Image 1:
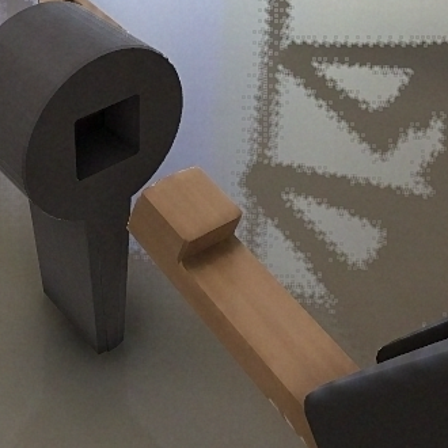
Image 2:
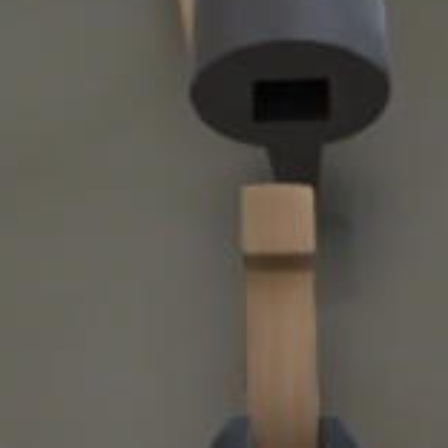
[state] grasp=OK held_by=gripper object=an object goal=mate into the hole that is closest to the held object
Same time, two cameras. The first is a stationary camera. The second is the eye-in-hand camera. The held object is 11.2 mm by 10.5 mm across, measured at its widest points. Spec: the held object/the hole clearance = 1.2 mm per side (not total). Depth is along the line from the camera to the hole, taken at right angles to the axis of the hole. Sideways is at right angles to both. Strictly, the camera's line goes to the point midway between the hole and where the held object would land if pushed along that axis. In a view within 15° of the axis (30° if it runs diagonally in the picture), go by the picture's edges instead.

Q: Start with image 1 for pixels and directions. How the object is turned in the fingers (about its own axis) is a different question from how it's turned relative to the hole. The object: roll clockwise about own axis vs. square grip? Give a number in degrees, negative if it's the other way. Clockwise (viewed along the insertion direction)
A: 0.1
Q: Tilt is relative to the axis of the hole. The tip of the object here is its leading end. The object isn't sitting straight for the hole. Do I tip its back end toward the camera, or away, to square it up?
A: Toward
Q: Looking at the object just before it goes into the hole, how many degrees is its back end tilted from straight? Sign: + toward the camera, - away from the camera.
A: -11.0°
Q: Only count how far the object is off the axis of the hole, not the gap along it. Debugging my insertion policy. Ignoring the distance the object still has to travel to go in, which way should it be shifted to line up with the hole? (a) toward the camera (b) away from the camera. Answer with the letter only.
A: b
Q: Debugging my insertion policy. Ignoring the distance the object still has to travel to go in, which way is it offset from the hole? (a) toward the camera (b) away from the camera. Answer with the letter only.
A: a
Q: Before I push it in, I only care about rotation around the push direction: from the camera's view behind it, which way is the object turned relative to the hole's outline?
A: Clockwise
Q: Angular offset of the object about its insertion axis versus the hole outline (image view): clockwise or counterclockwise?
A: clockwise
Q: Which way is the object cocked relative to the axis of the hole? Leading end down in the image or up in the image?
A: Up
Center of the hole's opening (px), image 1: [108, 137]
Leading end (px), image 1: [157, 192]
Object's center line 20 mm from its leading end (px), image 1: [247, 292]
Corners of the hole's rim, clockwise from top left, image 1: [73, 121], [139, 92], [139, 152], [77, 182]
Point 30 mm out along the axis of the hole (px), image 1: [235, 237]
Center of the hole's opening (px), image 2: [290, 101]
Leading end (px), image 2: [277, 185]
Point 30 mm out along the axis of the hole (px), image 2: [294, 266]
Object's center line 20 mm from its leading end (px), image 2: [280, 309]
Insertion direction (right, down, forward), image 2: [-0.02, -0.91, 0.41]
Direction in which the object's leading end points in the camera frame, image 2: [-0.03, -0.99, 0.17]
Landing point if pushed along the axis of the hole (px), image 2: [276, 102]
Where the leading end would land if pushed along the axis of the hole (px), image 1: [96, 143]
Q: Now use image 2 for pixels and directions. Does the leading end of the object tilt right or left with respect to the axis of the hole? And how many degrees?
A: 0.3 degrees left
